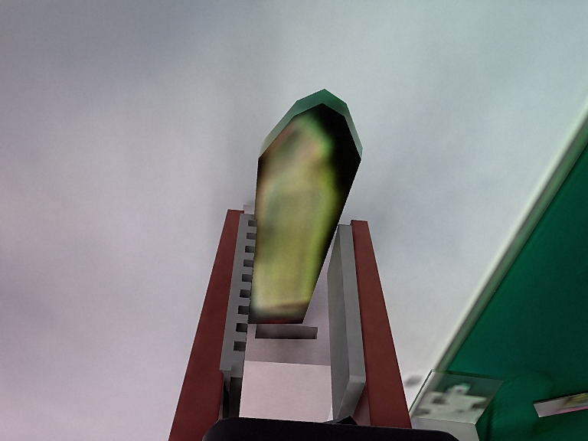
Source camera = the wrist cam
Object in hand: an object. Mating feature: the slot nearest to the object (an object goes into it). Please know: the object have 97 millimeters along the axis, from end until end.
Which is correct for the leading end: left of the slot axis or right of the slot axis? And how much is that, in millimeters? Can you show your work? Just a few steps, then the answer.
Leading end at (275, 319), slot at (286, 332)
Gap along the axis ≈ 1.4 mm
Pushed straight in, it lands at (274, 322)
Its miss has a component of 13.3 px left
Scale that way ≈ 3.11 px/mm
Offset = 13.3 / 3.11 = 4.3 mm
So: 4.3 mm left
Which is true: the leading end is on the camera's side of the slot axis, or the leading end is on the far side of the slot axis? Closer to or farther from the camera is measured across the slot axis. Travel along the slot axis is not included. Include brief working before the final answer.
Leading end at (275, 319), slot at (286, 332)
Gap along the axis ≈ 1.4 mm
Pushed straight in, it lands at (274, 322)
Its miss has a component of 8.7 px away from the camera
Scale that way ≈ 2.46 px/mm
Offset = 8.7 / 2.46 = 3.5 mm
So: far side
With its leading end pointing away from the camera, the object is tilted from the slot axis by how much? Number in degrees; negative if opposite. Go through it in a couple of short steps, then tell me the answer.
If it were straight, the object would be seen about 40° from end-on
It's seen about 23° from end-on
Its rear end leans 40 - 23 = 17° towards the camera, so its leading end points away from the camera
So: 17
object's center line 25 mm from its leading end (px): (281, 284)
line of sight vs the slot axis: 39 deg
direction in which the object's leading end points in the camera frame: [-0.10, 0.55, 0.83]
